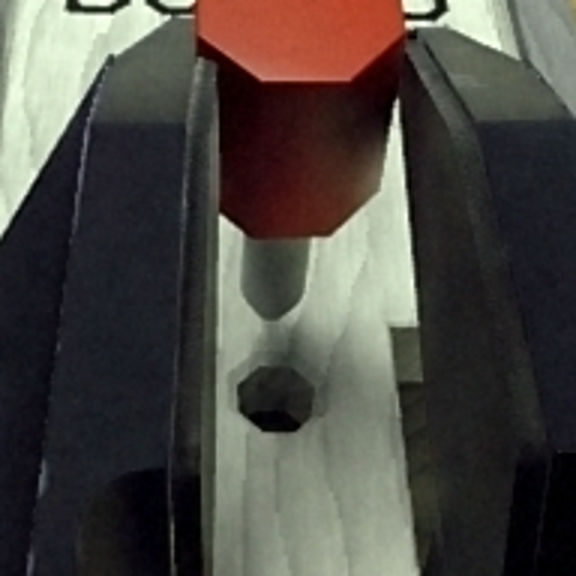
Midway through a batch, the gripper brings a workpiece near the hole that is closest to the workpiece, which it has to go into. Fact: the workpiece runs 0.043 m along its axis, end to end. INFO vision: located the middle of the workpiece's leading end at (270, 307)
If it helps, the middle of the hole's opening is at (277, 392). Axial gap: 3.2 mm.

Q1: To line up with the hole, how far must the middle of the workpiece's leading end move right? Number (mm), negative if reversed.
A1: 1.5

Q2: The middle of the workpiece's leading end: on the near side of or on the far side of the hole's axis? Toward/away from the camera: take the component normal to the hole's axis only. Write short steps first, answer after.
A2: Leading end at (270, 307), hole at (277, 392)
Gap along the axis ≈ 3.2 mm
Pushed straight in, it lands at (268, 329)
Its miss has a component of 61.1 px to the far side
Scale that way ≈ 8.75 px/mm
Offset = 61.1 / 8.75 = 7.0 mm
Final answer: far side

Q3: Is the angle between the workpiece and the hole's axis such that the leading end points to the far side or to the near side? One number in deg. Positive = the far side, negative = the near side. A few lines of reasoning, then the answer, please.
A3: Leading end at (270, 307)
30 mm back along its center line: (289, 110)
If it were straight, that would be at (295, 70)
The difference has a component of 37.9 px to the near side
At about 8.59 px/mm, that's 37.9 / 8.59 = 4.4 mm
Its tail end leans asin(4.4 / 30) = 8° that way, so its leading end points to the far side
Final answer: 8
